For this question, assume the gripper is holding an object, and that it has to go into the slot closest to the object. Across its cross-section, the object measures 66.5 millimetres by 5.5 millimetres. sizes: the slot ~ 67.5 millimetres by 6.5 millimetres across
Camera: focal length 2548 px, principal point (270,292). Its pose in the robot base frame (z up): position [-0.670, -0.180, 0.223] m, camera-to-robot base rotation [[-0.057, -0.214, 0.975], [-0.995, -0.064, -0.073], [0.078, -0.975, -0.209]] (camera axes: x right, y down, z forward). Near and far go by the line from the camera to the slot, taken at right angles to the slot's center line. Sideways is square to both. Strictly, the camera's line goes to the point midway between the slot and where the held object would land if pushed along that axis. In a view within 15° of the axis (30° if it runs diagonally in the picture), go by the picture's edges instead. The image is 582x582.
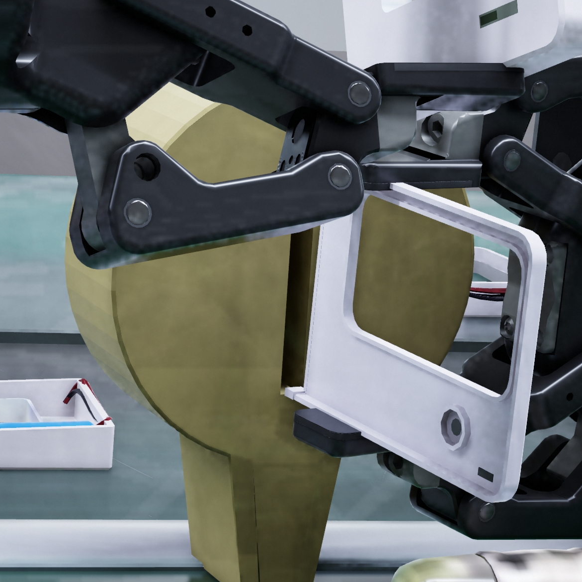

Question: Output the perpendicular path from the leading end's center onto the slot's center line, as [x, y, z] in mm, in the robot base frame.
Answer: [-0.1, 0.2, 0.1]
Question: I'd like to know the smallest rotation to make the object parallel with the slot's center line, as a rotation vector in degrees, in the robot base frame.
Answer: [-1, 1, -7]
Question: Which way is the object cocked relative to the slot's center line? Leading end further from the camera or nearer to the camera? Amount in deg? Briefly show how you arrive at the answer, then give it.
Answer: If it were straight, the object would be seen about 28° from end-on
It's seen about 35° from end-on
Its back end leans 35 - 28 = 7° further from the camera, so its leading end points nearer to the camera
Answer: 7 deg nearer
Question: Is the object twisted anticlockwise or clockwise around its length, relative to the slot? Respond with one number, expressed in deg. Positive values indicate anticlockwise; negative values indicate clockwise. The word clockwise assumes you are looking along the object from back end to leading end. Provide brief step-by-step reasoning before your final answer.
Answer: Across its leading end, its midline runs from (292,394) to (317,153)
Matched to the slot, that would run from (295,394) to (314,153)
So it's rolled about 1° clockwise
Answer: -1
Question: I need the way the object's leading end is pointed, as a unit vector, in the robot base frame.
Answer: [0.88, 0.47, 0.03]
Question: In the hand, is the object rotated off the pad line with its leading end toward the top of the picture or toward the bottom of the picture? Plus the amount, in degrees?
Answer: 0 deg
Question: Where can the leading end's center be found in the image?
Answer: (304,275)
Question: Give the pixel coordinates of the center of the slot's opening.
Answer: (299,272)
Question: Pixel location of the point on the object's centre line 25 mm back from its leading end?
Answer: (355,298)
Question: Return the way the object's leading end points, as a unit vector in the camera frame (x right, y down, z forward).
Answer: [-0.52, -0.24, 0.82]
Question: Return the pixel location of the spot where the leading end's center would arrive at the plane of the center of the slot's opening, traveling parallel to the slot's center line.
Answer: (300,272)
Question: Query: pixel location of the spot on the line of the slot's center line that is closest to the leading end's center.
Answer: (304,274)
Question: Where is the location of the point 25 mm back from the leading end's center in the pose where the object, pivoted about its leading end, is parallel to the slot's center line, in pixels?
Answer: (345,296)
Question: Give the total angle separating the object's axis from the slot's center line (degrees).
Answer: 7
